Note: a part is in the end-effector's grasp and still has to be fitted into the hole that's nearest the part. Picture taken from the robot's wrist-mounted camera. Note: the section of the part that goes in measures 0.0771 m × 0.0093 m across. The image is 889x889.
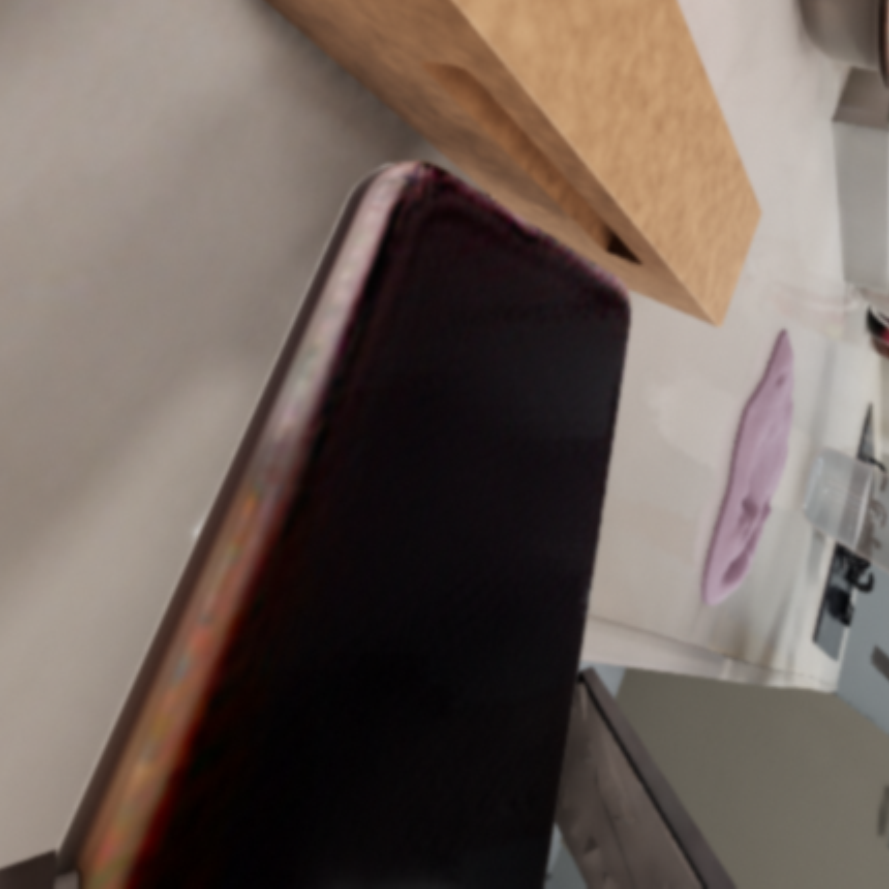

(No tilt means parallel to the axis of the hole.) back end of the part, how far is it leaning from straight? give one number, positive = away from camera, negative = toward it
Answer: -6°
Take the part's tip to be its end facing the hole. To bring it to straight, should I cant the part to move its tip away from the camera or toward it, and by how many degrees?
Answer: Tip toward the camera, 6°
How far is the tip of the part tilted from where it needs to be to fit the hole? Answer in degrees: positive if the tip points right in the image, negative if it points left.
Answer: -14°
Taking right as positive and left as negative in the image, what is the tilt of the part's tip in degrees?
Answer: -14°
